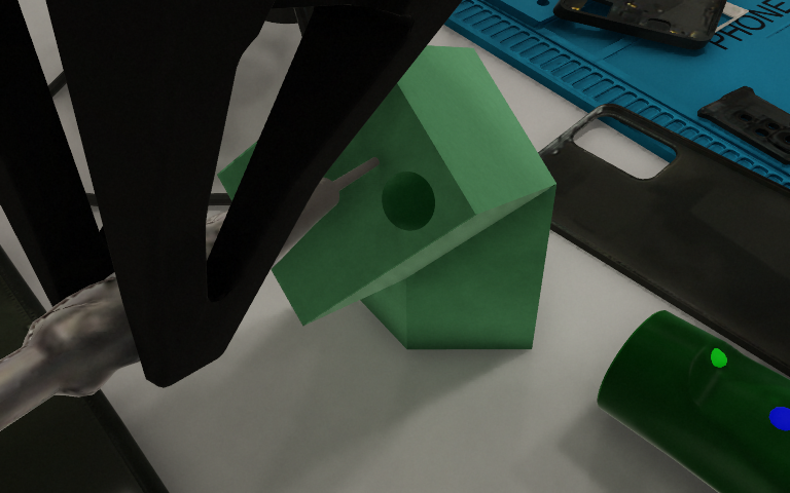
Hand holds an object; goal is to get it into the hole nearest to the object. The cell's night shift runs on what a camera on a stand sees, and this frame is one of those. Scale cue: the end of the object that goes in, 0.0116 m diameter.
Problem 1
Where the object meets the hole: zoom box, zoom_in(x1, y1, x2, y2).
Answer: zoom_in(250, 90, 500, 340)
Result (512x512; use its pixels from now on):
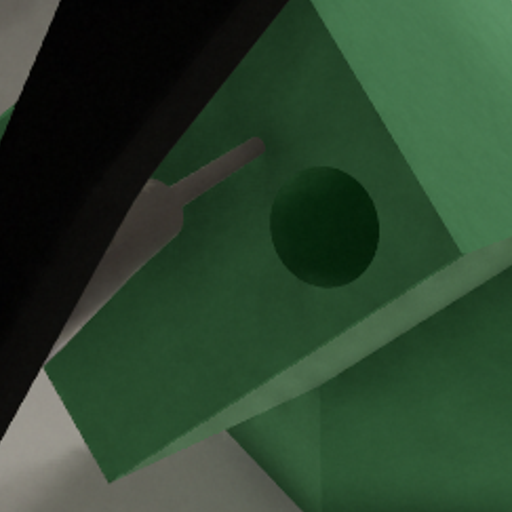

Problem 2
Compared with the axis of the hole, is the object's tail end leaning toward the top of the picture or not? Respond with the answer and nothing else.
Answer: No

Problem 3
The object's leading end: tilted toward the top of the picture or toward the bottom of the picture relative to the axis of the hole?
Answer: Up

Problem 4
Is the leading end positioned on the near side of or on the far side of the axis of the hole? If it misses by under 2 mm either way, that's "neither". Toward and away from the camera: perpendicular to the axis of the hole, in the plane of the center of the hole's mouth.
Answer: Far side

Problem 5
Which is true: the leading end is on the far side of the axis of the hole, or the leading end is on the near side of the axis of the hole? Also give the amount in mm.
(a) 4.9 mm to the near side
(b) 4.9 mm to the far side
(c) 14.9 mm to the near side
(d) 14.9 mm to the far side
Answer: b

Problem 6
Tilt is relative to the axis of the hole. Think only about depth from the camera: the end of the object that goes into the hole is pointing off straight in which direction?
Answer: Toward the camera
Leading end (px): [257, 146]
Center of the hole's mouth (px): [323, 227]
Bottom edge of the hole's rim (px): [338, 287]
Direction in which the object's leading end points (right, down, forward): [0.53, -0.41, 0.74]
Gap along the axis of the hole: 1.1 mm
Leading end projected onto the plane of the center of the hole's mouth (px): [261, 145]
